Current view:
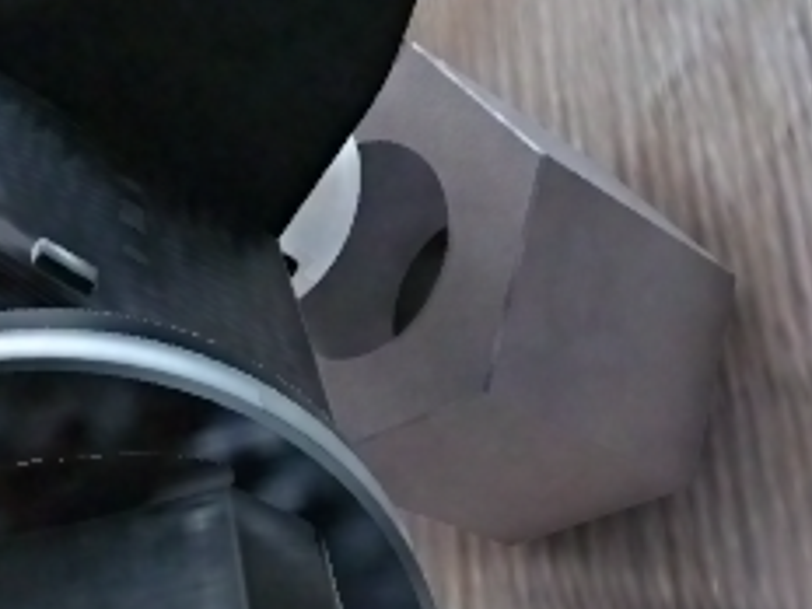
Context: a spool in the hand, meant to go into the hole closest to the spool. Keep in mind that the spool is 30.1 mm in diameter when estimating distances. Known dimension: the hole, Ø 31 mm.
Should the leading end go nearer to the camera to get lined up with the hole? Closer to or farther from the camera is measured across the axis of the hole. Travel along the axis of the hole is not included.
Yes
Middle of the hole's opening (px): (354, 247)
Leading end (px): (271, 204)
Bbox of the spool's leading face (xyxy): [190, 98, 361, 316]
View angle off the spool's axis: 47 degrees
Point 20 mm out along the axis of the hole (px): (256, 198)
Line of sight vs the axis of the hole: 43 degrees
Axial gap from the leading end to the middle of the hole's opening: 15.0 mm
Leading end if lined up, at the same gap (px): (282, 211)
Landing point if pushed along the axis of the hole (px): (343, 240)
